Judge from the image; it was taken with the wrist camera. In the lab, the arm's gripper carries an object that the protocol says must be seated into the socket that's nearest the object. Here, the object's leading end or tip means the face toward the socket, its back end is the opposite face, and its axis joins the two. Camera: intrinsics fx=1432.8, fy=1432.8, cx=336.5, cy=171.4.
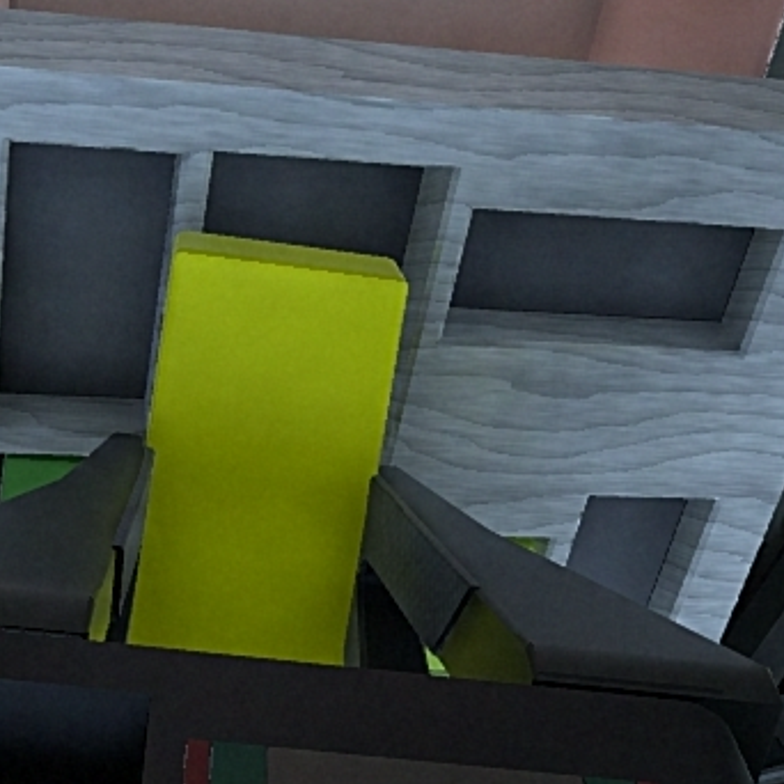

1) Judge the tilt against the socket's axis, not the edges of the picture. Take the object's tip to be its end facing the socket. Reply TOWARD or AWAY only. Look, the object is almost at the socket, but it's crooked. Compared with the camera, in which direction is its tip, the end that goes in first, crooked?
AWAY
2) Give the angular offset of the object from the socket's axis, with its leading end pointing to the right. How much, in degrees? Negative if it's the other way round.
0
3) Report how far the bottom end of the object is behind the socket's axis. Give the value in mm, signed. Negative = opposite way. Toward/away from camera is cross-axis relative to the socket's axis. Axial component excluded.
5.2
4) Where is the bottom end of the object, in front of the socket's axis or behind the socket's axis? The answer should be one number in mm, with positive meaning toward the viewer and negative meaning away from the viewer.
-5.2
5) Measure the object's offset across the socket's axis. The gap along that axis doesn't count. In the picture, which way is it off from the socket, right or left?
left
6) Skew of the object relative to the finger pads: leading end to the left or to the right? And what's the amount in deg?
0°
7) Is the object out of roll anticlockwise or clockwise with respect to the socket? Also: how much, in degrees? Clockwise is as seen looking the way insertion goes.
2° clockwise
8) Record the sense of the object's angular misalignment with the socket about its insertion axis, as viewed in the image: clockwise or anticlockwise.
clockwise
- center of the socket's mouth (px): x=300, y=352
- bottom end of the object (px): x=254, y=458
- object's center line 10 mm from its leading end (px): x=257, y=486
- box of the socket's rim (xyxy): [159, 150, 459, 520]
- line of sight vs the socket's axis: 39°
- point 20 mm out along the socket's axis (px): x=319, y=450
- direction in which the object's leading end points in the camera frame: [-0.09, -0.15, 0.98]
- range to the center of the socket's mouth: 19.9 cm
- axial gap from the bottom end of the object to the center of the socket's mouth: 13.7 mm
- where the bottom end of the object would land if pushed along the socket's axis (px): x=245, y=391
